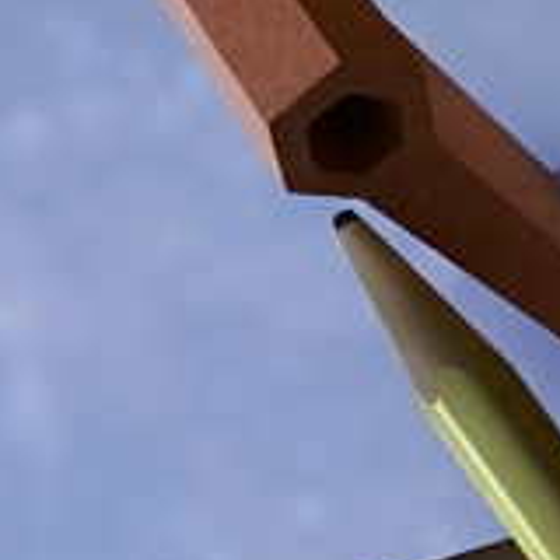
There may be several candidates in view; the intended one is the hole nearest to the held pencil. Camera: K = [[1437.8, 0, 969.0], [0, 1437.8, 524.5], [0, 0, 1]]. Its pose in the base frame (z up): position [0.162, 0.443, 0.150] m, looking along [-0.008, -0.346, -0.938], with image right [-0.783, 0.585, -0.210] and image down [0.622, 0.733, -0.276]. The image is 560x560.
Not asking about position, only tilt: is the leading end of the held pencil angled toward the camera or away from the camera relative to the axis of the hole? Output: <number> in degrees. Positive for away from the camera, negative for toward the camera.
-19

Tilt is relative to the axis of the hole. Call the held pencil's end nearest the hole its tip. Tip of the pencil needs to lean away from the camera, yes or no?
Yes

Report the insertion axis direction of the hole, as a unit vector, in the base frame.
[0.00, -1.00, 0.00]

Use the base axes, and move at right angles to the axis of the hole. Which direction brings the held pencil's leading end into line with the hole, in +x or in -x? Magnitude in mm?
3.5 mm -x

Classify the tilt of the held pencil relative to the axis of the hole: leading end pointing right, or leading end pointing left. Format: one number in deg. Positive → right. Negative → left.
-2

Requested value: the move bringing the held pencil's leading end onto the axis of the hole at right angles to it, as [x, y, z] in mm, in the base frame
[-3.5, 0.0, -4.4]

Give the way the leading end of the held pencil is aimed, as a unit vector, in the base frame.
[-0.04, -0.95, 0.32]

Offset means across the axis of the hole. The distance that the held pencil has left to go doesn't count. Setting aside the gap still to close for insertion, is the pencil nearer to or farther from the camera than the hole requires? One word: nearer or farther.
nearer

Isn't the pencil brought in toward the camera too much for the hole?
Yes
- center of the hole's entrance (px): (356, 135)
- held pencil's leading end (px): (339, 212)
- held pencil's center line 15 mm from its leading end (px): (453, 368)
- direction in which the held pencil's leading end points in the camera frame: [-0.59, -0.80, 0.03]
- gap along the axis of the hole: 9.5 mm
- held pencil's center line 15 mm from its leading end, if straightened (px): (428, 346)
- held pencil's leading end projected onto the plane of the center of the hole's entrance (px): (287, 133)
